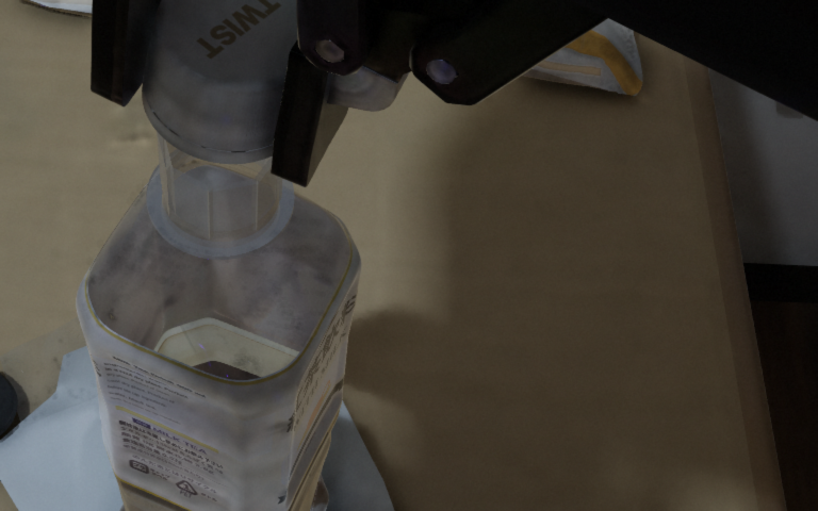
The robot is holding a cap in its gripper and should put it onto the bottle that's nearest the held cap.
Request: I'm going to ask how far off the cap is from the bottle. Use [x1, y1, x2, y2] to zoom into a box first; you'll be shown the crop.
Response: [80, 10, 410, 340]
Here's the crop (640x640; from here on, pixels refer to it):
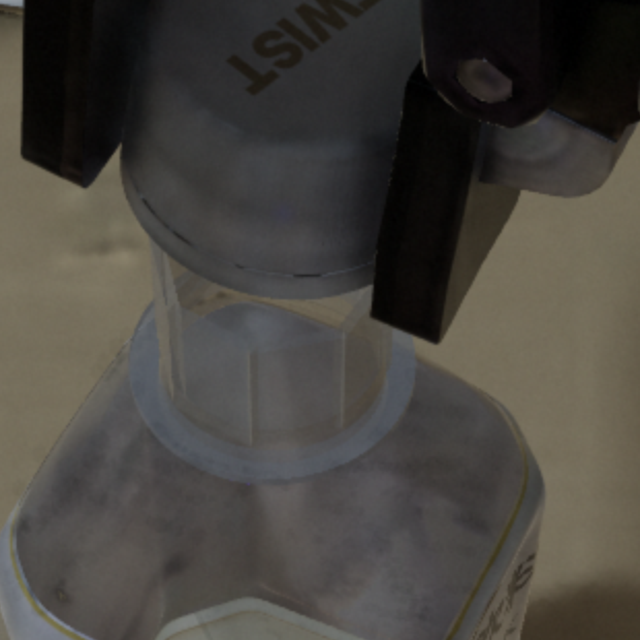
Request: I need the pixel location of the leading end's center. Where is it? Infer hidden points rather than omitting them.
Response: (282, 171)
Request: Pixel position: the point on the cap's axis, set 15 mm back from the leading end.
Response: (297, 73)
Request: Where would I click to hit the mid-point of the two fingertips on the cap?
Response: (271, 189)
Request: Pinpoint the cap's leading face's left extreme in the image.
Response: (119, 160)
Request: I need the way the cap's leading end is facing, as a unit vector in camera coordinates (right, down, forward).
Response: [-0.21, 0.53, 0.82]
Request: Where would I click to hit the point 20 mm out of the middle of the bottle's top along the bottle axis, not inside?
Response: (272, 136)
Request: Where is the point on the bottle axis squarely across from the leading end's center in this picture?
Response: (271, 121)
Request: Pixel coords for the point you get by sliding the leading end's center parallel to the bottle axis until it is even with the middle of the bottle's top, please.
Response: (283, 302)
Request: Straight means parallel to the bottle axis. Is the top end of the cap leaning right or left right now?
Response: Right
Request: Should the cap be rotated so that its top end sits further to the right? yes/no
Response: no
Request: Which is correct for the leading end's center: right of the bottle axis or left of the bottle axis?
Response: Right
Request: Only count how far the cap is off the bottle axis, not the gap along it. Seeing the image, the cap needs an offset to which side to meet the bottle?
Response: The left
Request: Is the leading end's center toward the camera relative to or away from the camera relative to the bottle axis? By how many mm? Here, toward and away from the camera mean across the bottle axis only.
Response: 6.4 mm toward
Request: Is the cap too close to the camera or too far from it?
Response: Too close
